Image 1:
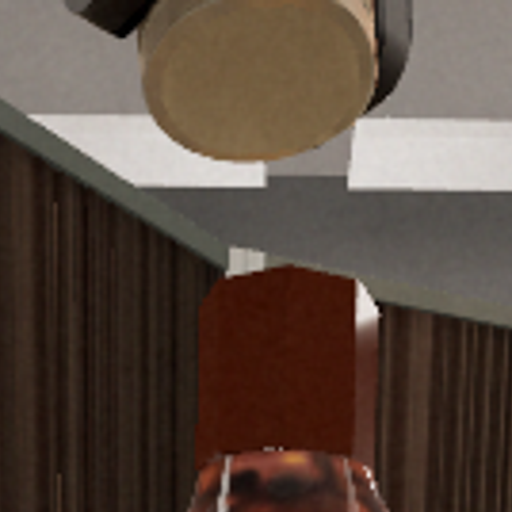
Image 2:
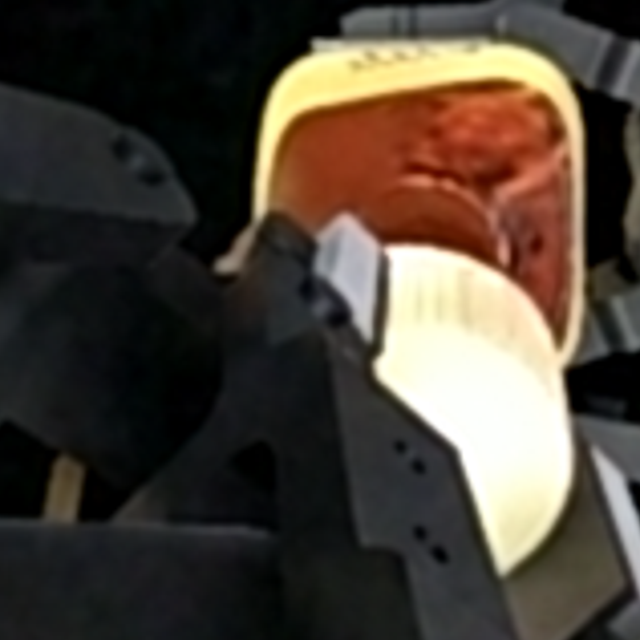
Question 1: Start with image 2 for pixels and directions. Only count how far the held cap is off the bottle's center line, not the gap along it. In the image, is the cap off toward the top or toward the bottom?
Bottom
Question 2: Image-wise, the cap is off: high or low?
Low
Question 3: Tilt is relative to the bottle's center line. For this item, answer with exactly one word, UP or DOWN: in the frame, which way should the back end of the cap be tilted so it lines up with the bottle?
UP
